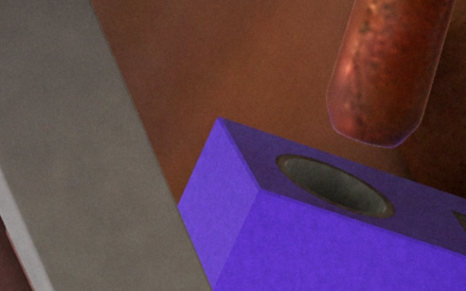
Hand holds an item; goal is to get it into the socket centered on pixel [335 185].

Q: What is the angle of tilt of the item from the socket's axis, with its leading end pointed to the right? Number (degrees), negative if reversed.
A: +7.9
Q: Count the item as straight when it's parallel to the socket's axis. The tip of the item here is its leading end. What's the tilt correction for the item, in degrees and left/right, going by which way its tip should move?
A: 7.9° left
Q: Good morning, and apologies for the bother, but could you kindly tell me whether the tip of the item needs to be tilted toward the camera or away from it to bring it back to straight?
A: Away
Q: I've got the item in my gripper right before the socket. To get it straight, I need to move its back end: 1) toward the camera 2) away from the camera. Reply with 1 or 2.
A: 1
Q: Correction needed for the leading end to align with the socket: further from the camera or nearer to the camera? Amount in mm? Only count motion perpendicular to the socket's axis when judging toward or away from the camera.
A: Further, 19.0 mm
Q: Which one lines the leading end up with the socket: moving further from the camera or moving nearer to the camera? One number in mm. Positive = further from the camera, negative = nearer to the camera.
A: +19.0
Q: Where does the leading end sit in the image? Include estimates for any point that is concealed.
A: (363, 140)
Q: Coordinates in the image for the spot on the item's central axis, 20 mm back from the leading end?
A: (395, 36)
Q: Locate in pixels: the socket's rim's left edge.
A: (284, 162)
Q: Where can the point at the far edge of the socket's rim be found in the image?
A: (341, 172)
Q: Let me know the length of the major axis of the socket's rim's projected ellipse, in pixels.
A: 111 px
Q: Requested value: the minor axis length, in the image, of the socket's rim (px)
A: 31 px
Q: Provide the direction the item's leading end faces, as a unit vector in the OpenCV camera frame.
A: [-0.28, 0.94, 0.18]
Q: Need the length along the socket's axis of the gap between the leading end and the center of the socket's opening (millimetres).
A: 15.6 mm
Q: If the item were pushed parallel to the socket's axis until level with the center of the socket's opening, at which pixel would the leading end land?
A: (329, 213)
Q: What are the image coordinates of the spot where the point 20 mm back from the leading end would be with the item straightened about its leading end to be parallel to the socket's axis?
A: (408, 43)
